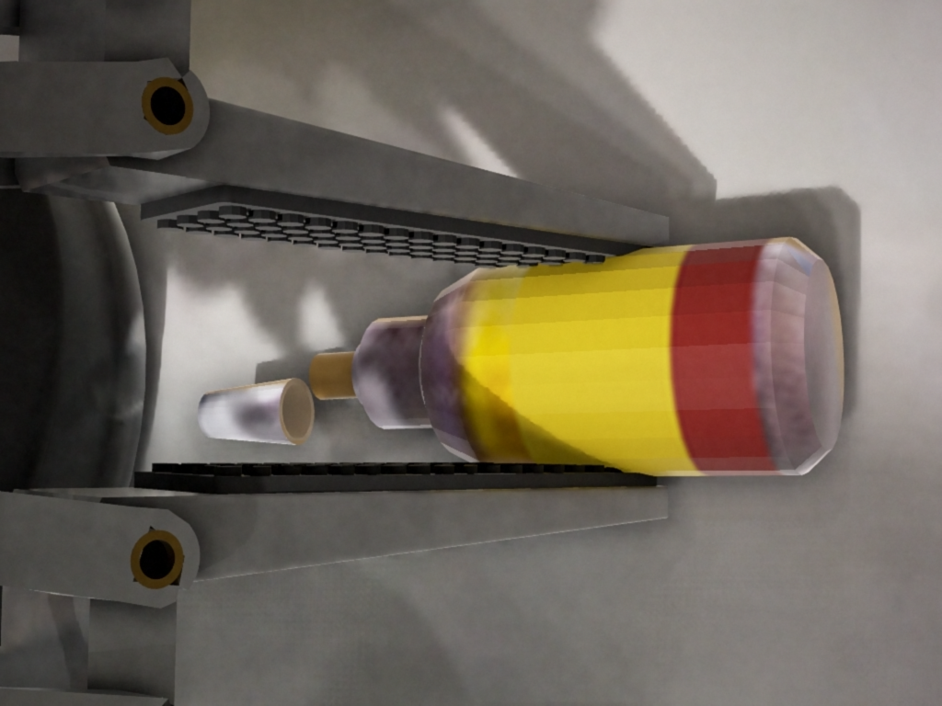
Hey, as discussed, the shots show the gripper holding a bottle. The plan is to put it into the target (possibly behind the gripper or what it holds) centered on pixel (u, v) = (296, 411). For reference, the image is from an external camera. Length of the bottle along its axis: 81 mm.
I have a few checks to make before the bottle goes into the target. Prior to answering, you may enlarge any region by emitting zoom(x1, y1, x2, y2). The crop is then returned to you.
zoom(180, 230, 450, 500)
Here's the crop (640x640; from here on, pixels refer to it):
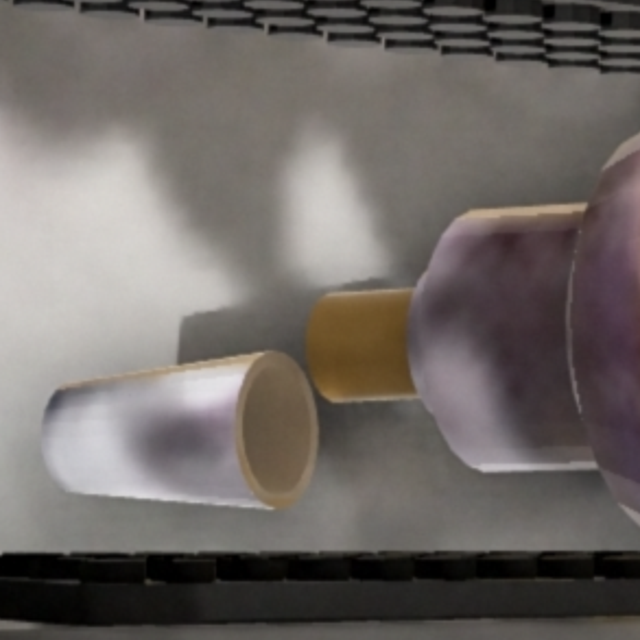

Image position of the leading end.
[334, 347]

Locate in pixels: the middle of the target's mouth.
[276, 430]

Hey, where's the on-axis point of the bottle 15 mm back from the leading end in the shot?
[529, 339]

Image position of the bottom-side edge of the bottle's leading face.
[336, 402]

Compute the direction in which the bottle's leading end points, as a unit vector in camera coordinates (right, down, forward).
[-0.90, 0.04, 0.43]

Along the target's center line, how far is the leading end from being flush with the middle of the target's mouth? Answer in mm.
2.7 mm

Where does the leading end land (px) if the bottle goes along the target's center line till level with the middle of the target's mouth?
[300, 349]

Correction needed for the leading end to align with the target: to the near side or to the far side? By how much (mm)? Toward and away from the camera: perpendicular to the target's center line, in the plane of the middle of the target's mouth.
3.5 mm to the near side

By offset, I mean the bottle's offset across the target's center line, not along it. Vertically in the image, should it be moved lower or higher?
Lower
